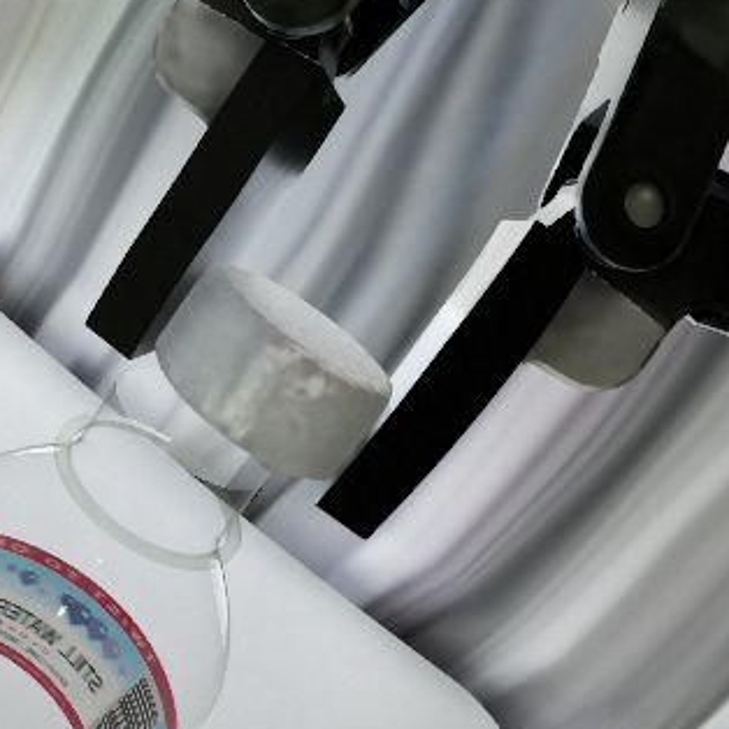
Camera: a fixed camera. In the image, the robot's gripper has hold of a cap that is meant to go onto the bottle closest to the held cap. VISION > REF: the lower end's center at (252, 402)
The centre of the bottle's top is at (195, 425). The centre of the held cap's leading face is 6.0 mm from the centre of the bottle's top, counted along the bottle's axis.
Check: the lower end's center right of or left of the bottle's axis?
right
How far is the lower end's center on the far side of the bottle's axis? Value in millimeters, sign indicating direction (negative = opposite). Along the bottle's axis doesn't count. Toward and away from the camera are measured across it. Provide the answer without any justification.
2
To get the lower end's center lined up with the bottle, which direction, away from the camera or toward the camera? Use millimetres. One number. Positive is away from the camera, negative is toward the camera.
-2
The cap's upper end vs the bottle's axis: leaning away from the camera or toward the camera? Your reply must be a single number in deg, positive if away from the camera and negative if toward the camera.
1
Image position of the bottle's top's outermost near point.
(168, 458)
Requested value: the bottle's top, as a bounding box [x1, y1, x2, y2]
[117, 367, 270, 491]
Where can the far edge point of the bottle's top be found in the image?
(217, 399)
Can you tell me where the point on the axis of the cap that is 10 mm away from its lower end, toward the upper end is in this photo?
(299, 338)
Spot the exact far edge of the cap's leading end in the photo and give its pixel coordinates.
(269, 375)
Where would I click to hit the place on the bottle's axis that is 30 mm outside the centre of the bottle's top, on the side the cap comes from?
(341, 222)
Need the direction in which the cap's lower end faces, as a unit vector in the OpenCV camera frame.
[-0.53, 0.79, 0.32]
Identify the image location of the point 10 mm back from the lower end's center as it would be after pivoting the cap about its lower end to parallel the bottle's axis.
(299, 338)
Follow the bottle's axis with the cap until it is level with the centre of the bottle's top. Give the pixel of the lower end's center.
(225, 438)
